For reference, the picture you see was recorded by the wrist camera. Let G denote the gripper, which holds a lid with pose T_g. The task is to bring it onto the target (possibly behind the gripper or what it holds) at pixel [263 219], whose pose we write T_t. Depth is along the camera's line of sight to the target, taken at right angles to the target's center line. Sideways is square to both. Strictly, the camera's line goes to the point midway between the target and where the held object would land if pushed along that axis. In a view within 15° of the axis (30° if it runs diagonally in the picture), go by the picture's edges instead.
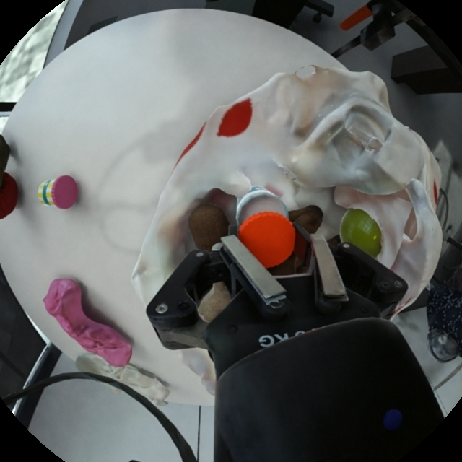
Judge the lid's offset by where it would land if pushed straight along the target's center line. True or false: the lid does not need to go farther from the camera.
True

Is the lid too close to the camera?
No.
